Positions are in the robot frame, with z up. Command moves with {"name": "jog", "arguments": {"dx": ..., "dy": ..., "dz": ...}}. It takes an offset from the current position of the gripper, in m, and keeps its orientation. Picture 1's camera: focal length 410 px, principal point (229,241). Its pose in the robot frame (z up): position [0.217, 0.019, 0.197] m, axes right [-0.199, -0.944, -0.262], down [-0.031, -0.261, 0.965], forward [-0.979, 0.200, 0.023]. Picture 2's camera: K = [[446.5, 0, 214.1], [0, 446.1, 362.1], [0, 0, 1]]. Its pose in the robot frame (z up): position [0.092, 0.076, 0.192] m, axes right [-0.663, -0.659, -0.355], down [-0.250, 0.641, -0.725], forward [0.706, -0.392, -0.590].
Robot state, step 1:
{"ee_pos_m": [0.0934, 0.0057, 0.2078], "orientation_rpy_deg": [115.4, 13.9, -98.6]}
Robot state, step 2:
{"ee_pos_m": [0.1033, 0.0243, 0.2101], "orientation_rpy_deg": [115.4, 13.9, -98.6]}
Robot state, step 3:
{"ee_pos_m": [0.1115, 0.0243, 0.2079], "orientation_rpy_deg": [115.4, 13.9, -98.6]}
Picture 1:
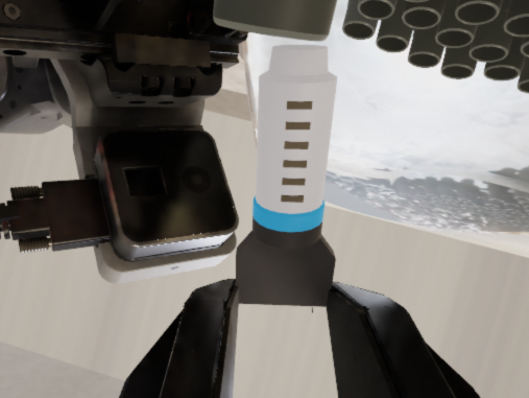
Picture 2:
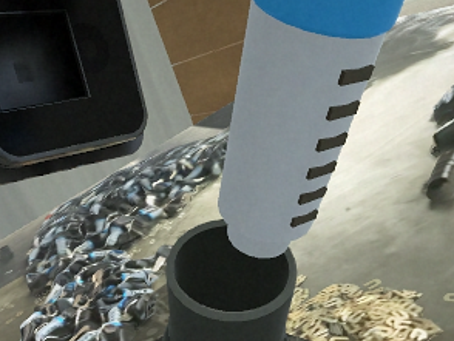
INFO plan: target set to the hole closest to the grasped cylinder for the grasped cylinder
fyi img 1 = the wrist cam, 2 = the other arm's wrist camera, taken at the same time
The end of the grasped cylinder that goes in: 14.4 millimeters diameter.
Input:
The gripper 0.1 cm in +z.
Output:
{"name": "jog", "arguments": {"dx": 0.0000, "dy": 0.0000, "dz": 0.0010}}
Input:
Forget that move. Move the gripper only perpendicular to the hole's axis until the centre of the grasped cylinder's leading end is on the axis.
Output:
{"name": "jog", "arguments": {"dx": 0.0004, "dy": 0.0059, "dz": 0.0002}}
